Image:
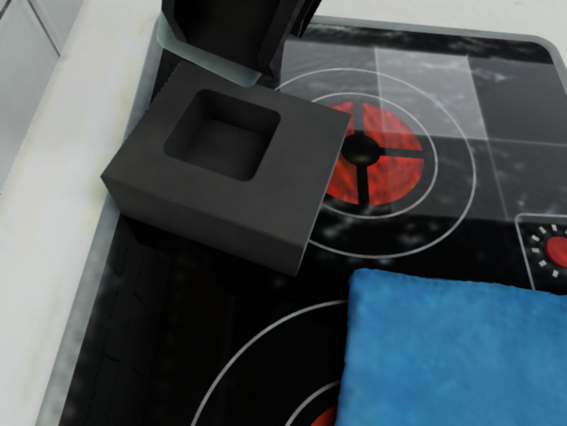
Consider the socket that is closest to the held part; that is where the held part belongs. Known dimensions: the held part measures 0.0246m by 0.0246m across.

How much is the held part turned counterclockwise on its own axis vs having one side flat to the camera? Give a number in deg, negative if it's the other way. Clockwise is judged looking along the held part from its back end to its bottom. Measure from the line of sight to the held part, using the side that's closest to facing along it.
-13.1

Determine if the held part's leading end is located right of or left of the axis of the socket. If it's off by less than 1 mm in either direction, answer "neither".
neither

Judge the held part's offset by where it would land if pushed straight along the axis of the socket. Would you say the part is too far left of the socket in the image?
No

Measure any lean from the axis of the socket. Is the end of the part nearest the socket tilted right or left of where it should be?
left

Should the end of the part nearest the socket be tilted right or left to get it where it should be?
right

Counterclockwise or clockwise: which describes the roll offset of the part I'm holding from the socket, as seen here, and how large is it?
Counterclockwise, 2.0°.

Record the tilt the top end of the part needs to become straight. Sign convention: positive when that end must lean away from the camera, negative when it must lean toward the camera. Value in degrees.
-11.7°

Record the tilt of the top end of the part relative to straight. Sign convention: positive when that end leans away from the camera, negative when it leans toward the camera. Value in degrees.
11.7°

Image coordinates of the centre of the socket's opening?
(223,132)

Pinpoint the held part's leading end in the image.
(219,51)

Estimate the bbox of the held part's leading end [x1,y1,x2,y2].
[152, 14, 275, 93]

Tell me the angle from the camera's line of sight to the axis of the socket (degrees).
39.7

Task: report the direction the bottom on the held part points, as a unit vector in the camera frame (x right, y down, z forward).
[-0.36, 0.64, 0.68]

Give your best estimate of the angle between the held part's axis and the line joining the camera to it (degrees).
63.4

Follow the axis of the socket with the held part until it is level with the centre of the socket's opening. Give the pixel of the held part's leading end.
(225,133)
